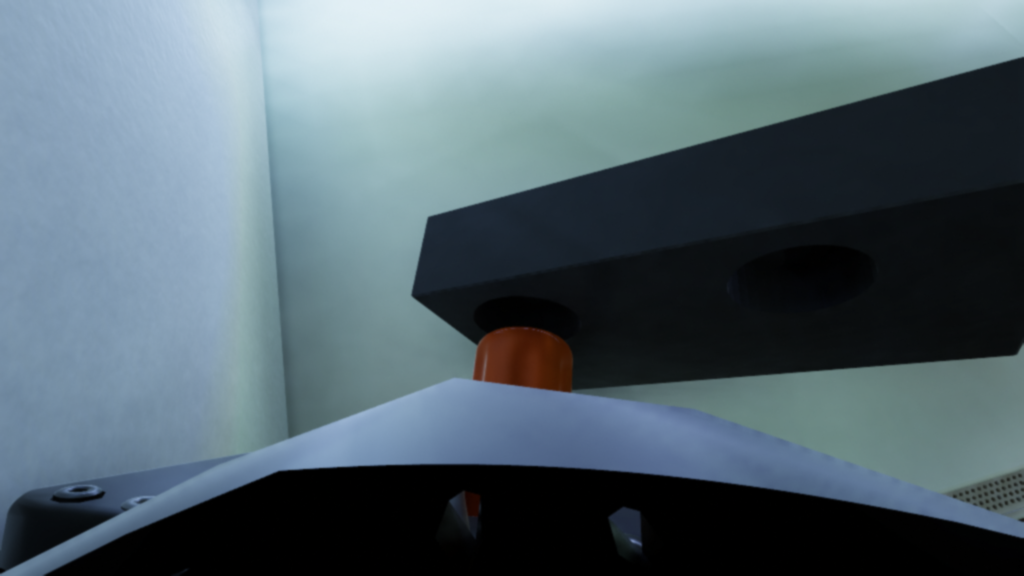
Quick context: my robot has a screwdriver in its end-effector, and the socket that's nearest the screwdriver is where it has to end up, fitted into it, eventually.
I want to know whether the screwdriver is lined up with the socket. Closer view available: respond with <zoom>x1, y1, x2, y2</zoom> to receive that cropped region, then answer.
<zoom>420, 250, 600, 430</zoom>
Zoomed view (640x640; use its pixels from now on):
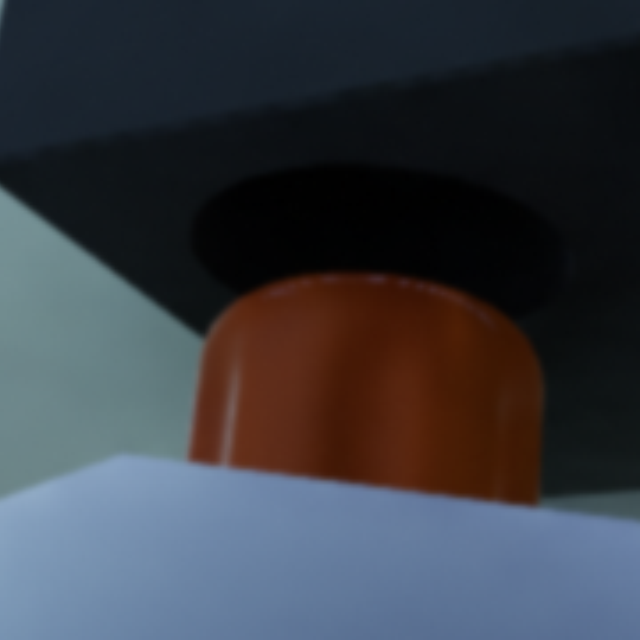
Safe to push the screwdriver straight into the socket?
Yes. It's lined up and straight, so slide it straight in.
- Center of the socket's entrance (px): (380, 256)
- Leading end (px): (374, 328)
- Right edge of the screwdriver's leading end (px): (527, 341)
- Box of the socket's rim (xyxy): [189, 164, 572, 335]
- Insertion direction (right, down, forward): [0.10, -0.87, 0.48]
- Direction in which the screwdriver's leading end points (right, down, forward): [0.09, -0.87, 0.49]
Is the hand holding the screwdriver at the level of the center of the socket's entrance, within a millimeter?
No
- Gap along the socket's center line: 6.9 mm
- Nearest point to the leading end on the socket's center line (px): (373, 326)
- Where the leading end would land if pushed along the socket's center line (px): (380, 259)
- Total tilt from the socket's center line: 0.6 degrees
